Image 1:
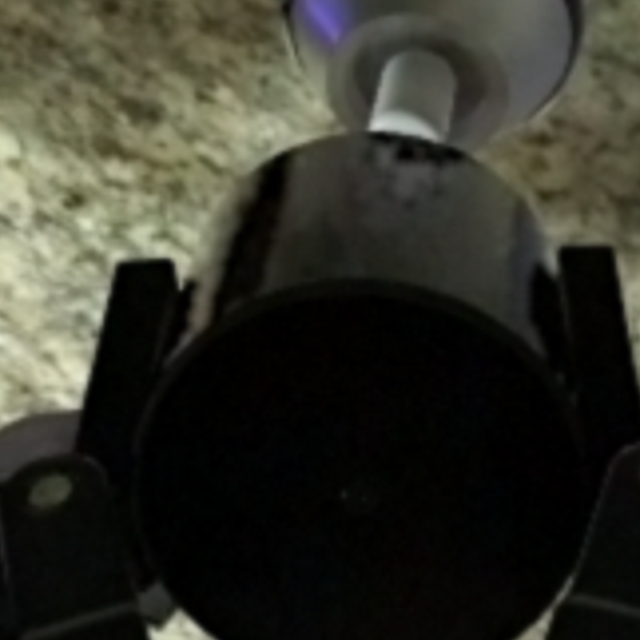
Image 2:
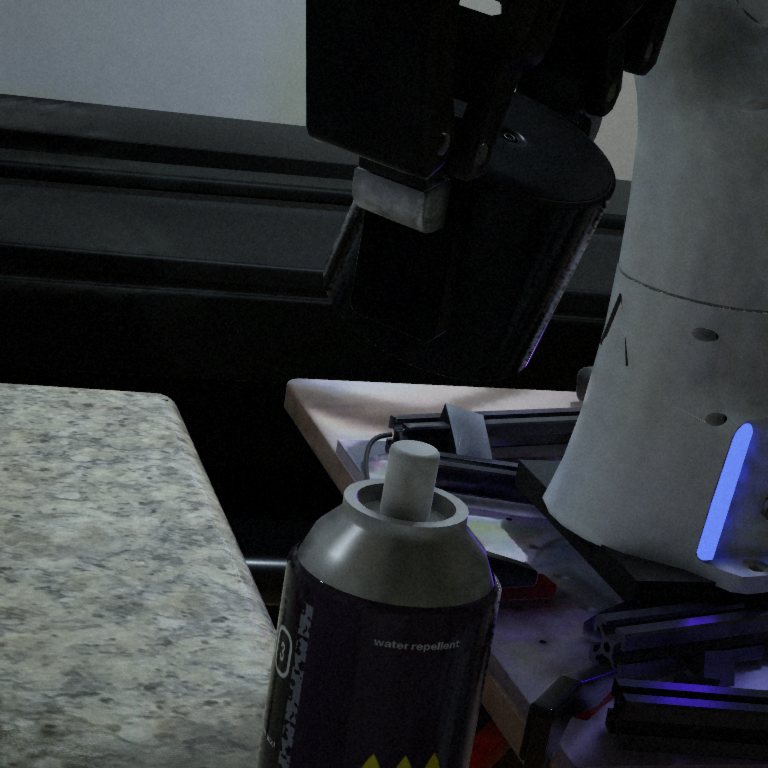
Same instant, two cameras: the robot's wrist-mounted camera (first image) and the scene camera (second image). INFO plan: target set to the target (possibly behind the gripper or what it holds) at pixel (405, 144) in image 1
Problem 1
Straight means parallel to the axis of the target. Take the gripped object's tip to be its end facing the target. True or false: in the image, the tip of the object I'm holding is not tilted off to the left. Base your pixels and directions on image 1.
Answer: False
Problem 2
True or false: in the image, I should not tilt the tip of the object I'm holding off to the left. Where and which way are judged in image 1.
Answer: True
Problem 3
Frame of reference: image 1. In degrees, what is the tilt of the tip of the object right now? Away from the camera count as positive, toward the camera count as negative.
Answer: +20°
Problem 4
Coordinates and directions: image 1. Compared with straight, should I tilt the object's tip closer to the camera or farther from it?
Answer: Closer to the camera.
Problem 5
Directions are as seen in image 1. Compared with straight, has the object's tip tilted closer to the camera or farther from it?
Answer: Farther from the camera.
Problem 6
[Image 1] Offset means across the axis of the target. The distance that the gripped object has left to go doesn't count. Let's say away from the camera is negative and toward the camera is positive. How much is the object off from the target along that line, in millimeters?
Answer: -2.5 mm
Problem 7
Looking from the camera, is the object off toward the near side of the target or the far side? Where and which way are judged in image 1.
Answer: Far side
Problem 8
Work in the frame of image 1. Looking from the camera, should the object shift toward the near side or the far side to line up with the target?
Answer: Near side
